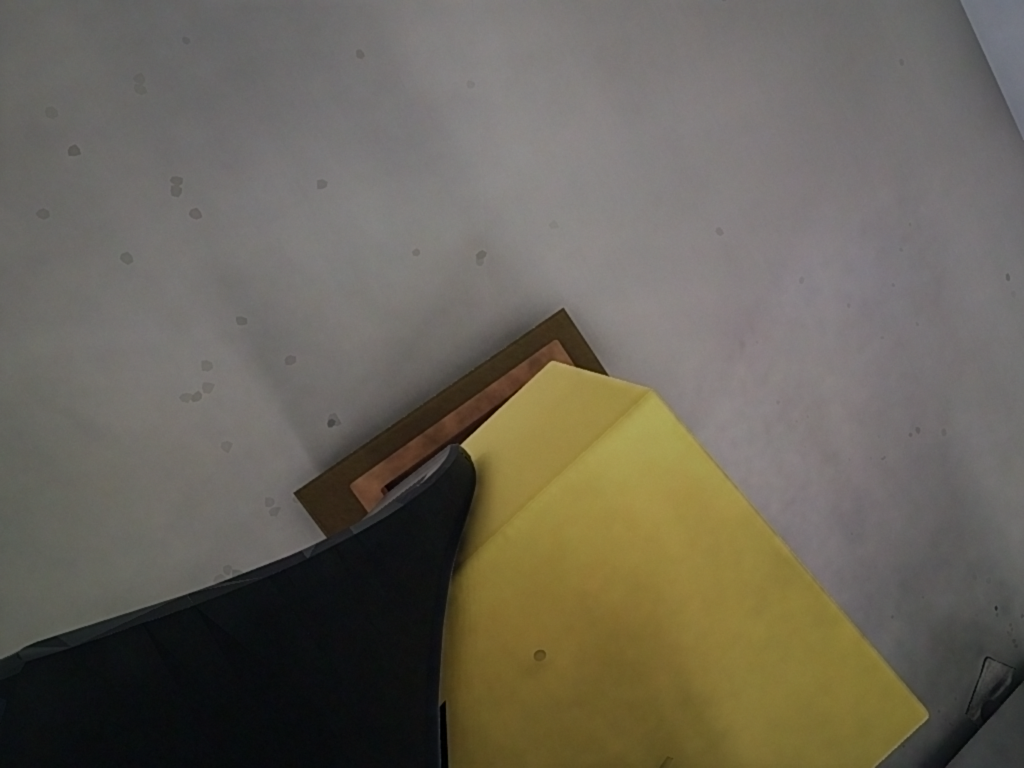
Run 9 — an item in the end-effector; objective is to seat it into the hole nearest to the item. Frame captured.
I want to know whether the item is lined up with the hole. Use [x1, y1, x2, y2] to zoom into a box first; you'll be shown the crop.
[230, 138, 860, 768]
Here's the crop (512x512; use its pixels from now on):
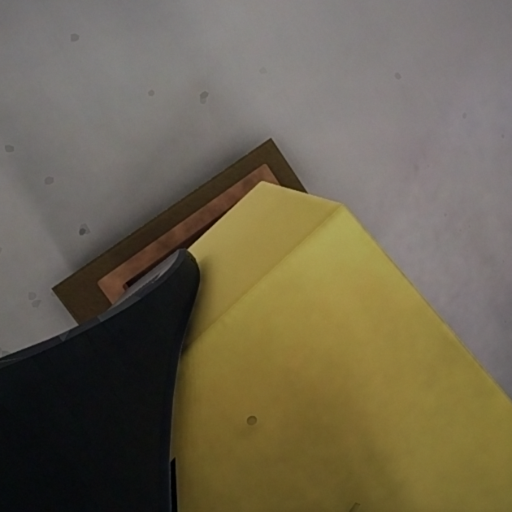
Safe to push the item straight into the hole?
No. Swing the item's rear end 6.3° to the right and 9.4° toward the top of the picture, pivoting on its leading end. Turn it 8.5° clockwise, as seen from its rear end. Shift the item 1 mm to the right and 1 mm toward the top of the picture. Then slide it straight in.
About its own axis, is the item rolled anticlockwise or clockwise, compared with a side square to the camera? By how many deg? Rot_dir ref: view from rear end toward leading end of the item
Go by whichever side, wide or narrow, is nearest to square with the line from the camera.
anticlockwise, 21.2°
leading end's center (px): (254, 316)
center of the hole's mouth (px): (243, 301)
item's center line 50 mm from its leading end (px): (304, 441)
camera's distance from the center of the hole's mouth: 13.4 cm
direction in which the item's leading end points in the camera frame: [-0.10, -0.11, 0.99]
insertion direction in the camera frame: [-0.21, 0.05, 0.98]
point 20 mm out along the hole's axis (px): (260, 316)
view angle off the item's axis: 26.0°
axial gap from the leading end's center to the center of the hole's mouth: 18 mm
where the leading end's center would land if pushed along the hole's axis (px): (240, 303)
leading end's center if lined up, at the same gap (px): (257, 314)
